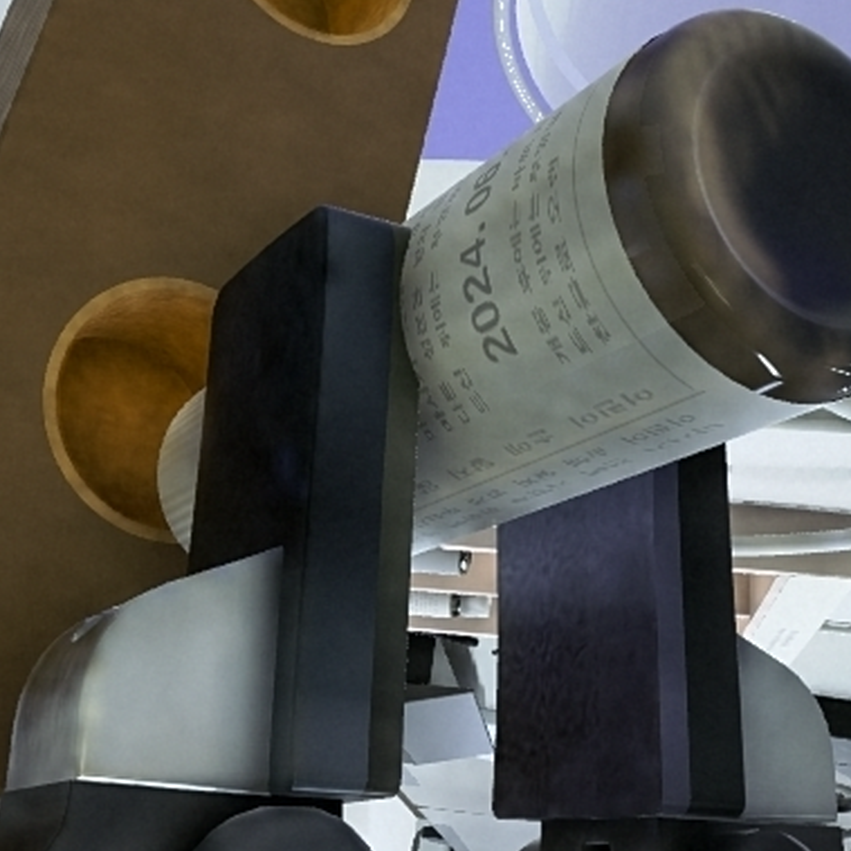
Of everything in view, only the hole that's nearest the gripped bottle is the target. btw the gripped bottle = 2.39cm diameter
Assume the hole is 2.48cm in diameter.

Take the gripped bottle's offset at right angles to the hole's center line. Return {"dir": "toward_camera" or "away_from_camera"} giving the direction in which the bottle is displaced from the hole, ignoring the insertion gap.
{"dir": "away_from_camera"}

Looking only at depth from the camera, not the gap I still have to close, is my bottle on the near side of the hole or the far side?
It's on the far side.

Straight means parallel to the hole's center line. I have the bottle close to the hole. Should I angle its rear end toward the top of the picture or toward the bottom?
Bottom

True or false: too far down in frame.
True

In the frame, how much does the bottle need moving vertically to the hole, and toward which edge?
10.1 mm, toward the top edge
